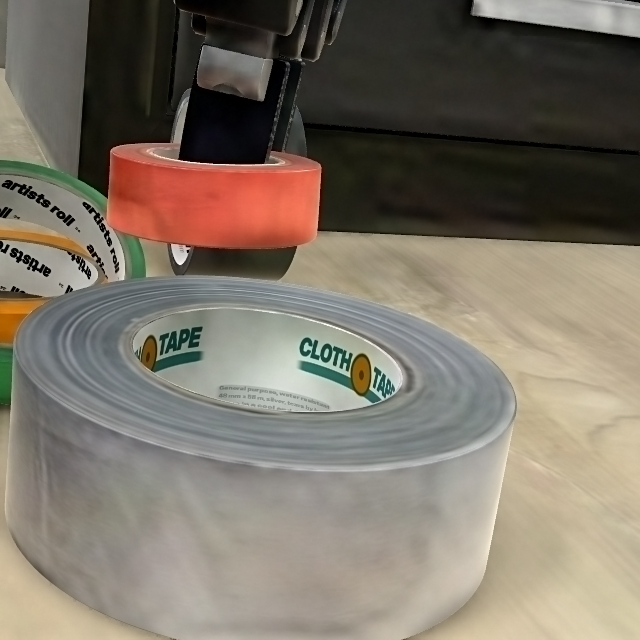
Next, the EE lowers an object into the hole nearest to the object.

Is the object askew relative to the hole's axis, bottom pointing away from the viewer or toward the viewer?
Toward
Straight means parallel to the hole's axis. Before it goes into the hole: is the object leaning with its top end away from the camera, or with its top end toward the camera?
away
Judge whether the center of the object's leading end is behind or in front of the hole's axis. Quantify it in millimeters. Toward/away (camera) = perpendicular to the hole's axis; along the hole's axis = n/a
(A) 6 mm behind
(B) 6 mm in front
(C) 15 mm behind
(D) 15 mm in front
D
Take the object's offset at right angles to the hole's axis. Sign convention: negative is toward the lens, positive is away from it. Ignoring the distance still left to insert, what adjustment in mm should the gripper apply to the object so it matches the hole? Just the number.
15
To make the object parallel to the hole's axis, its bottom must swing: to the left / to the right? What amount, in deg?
Left, 3°
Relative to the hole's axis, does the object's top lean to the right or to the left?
Left
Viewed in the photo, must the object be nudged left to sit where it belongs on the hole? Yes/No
No
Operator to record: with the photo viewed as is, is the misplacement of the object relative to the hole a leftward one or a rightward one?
Leftward
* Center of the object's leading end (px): (211, 228)
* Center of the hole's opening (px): (267, 355)
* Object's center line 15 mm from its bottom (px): (215, 170)
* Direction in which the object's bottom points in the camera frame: [-0.09, 0.97, 0.25]
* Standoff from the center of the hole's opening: 39 mm
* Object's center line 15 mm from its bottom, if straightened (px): (218, 171)
